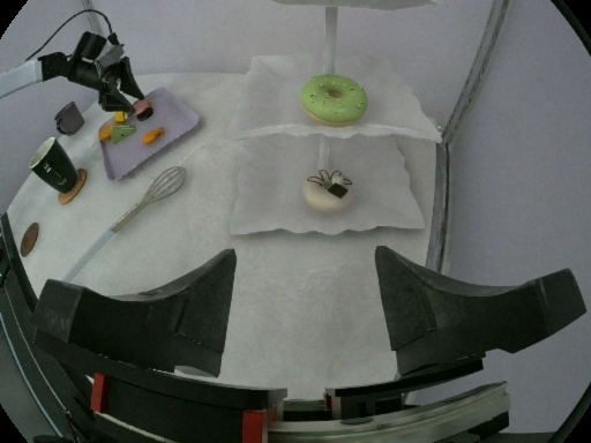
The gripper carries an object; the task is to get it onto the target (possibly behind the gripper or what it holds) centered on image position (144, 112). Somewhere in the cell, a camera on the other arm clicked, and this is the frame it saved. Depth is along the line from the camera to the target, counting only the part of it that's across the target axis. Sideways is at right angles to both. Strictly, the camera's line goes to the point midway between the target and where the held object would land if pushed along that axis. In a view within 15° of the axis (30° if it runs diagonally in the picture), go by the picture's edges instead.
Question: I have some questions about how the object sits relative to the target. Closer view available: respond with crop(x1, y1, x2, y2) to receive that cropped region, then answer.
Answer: crop(70, 60, 190, 180)
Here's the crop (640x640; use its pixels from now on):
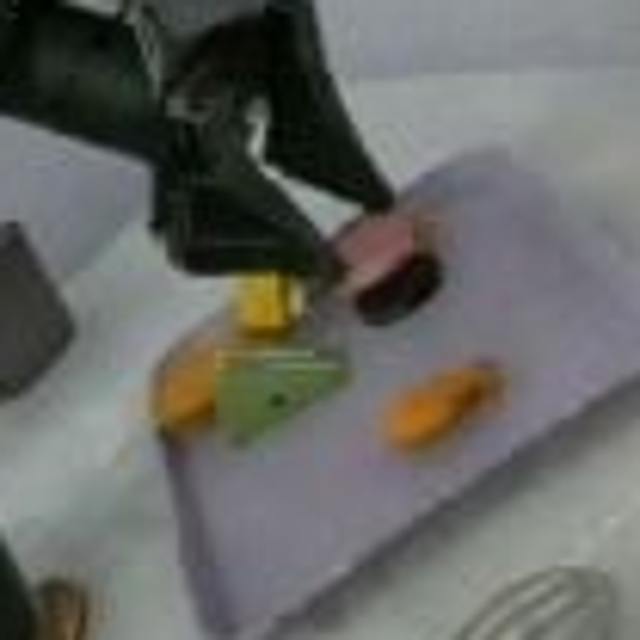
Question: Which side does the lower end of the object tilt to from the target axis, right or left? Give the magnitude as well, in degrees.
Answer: right, 5°
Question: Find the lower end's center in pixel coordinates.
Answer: (373,260)
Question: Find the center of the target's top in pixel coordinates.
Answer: (394,279)
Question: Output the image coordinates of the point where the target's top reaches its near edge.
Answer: (403,295)
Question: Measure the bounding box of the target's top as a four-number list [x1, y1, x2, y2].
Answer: [352, 249, 437, 310]
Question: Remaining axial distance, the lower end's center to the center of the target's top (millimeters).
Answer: Hard to tell from this far: roughly 0 to 37 mm. A closer look would settle it.
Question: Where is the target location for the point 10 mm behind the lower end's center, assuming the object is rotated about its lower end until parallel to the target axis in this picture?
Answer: (364,244)
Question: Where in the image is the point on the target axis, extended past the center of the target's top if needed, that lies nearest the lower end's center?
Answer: (382,256)
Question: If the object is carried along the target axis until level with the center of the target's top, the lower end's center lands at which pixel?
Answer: (385,284)
